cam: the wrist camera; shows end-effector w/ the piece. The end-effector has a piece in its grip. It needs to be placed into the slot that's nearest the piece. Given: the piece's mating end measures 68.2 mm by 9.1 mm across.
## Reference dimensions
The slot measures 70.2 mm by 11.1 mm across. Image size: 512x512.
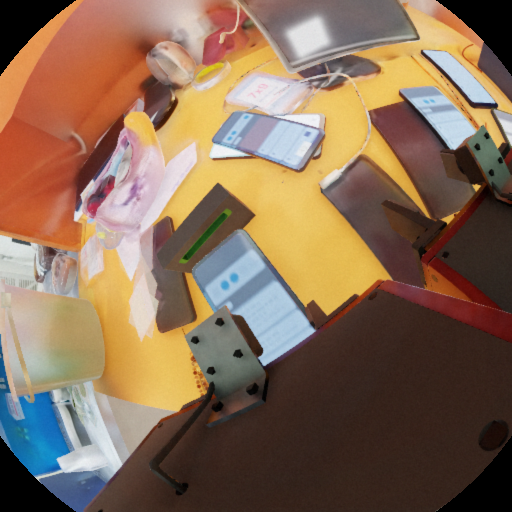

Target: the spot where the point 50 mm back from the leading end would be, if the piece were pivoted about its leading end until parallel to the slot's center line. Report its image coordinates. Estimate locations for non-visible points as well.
(245, 289)
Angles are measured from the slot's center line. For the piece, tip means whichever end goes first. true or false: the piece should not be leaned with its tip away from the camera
false
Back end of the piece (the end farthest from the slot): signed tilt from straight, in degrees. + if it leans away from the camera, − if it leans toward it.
2°
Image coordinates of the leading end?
(215, 249)
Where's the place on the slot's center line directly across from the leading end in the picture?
(218, 257)
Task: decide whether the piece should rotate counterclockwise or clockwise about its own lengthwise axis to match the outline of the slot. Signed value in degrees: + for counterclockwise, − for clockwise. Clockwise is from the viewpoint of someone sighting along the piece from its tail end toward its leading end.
6
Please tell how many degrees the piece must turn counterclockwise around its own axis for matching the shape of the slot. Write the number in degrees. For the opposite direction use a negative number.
6
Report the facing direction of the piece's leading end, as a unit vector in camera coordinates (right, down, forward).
[-0.56, -0.75, 0.35]
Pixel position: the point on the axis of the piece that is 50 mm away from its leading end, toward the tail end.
(244, 291)
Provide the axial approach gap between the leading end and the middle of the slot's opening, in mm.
30.3 mm
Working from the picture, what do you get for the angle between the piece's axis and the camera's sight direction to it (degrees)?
62°
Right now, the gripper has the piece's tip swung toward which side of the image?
Right
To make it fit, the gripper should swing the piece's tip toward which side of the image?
Left
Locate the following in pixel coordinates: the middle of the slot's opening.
(204, 237)
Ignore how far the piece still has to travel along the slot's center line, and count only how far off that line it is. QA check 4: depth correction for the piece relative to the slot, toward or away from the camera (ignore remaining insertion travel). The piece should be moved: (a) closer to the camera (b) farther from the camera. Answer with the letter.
b
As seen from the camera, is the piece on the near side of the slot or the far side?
near
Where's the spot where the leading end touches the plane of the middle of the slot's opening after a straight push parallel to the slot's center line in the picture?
(201, 228)
